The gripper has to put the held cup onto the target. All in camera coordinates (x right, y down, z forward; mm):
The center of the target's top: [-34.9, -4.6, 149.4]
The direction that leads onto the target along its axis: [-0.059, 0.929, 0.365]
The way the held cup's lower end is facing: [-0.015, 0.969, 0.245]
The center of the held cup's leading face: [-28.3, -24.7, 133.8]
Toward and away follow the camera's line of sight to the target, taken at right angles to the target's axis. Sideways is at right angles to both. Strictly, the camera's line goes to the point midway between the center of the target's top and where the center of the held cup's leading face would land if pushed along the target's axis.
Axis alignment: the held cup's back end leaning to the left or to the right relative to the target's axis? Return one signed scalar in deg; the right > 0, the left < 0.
-1
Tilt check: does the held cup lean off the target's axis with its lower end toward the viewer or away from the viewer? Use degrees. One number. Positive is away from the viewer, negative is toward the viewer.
-8
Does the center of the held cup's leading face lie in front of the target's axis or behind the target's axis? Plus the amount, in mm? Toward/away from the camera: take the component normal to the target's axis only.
in front, 8 mm
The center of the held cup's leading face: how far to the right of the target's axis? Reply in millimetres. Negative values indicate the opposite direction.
4
